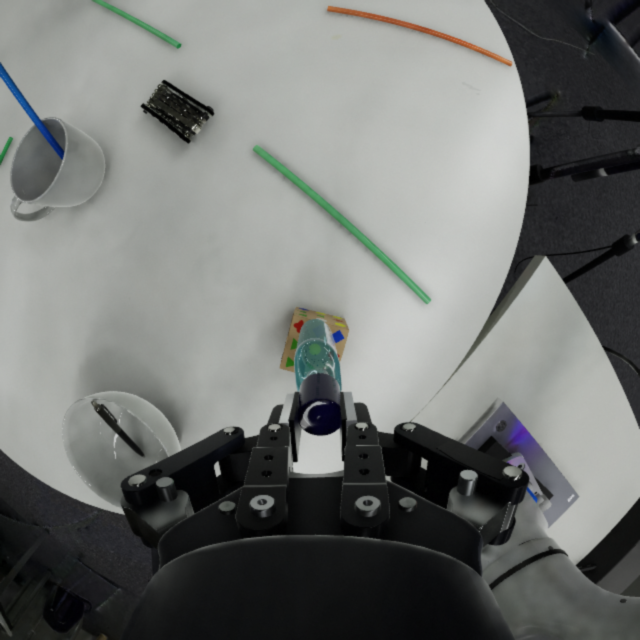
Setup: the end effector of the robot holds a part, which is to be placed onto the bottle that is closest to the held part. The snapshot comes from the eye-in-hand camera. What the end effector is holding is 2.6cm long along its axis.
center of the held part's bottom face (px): [319, 390]
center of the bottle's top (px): [317, 378]
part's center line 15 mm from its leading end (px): [320, 405]
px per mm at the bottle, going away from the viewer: 1.4
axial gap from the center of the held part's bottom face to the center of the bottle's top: 31.6 mm
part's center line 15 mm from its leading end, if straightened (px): [320, 401]
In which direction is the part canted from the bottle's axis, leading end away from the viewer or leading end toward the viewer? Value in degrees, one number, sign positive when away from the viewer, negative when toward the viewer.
-9
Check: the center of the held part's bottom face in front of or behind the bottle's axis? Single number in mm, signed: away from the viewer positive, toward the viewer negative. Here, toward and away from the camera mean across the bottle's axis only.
-4.9
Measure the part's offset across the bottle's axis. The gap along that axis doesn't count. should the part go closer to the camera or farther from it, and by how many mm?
farther from the camera, 4.9 mm
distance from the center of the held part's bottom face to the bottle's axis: 5.0 mm
